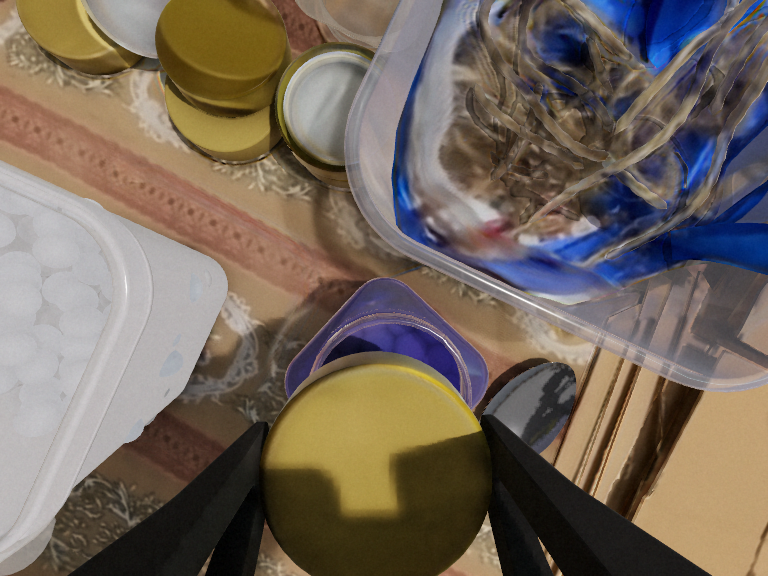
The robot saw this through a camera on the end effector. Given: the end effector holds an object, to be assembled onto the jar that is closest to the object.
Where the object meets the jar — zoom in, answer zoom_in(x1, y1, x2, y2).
zoom_in(240, 226, 590, 576)
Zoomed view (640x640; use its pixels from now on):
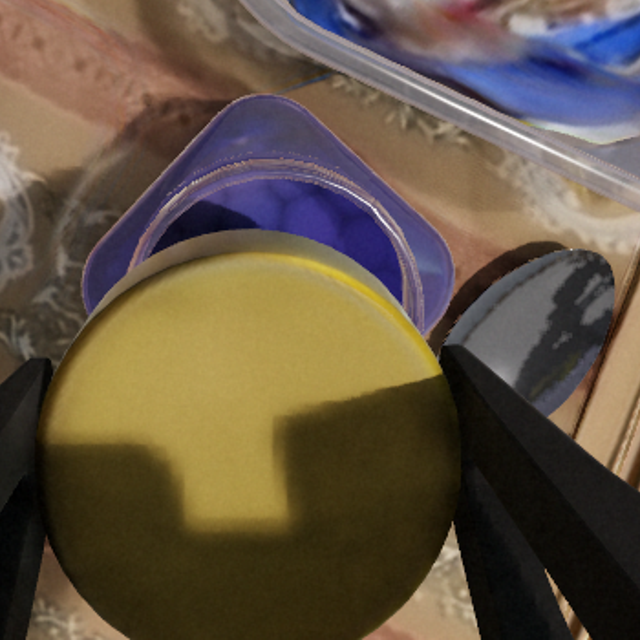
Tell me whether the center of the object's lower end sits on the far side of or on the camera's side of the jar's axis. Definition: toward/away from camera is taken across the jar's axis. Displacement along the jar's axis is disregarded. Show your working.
Leading end at (249, 413), jar at (274, 318)
Gap along the axis ≈ 13.4 mm
Pushed straight on, it lands at (248, 378)
Its miss has a component of 57.7 px away from the camera
Scale that way ≈ 5.77 px/mm
Offset = 57.7 / 5.77 = 10.0 mm
Answer: far side
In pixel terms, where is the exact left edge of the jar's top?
(122, 330)
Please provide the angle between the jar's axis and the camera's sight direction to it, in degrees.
18
